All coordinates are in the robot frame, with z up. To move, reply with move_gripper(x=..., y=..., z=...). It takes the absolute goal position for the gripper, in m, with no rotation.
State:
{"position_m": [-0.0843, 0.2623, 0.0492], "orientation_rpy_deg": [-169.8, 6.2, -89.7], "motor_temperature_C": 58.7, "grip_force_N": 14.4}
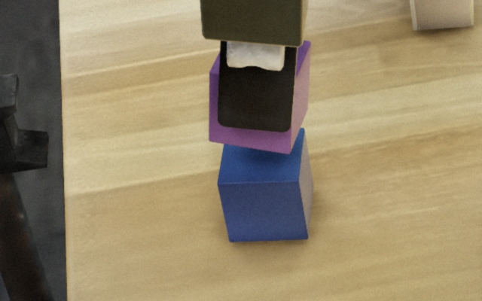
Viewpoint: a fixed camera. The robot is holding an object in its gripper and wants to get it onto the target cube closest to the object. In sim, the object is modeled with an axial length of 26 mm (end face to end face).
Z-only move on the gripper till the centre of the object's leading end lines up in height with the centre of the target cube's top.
move_gripper(x=-0.0843, y=0.2623, z=0.0376)
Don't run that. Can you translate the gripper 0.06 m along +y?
move_gripper(x=-0.0843, y=0.3223, z=0.0492)
